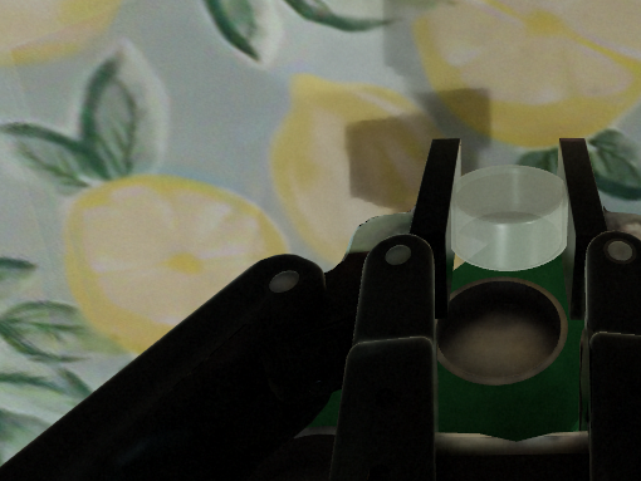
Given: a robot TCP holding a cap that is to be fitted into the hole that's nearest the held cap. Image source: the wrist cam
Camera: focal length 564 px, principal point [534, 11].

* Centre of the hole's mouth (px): [498, 324]
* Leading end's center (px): [509, 237]
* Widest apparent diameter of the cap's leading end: 122 px
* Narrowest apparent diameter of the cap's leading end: 66 px
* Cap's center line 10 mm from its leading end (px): [509, 196]
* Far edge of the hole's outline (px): [499, 280]
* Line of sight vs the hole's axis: 47 degrees
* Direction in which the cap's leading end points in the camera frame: [-0.01, 0.99, 0.14]
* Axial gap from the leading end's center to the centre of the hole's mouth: 2.76 cm
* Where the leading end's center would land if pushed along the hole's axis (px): [509, 337]
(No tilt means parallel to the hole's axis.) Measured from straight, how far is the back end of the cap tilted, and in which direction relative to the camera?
5°, away from the camera
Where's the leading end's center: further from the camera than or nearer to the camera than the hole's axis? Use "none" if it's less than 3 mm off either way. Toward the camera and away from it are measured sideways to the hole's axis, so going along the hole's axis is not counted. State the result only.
Nearer
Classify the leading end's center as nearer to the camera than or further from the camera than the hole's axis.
Nearer
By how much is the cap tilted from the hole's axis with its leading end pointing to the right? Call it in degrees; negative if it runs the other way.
0
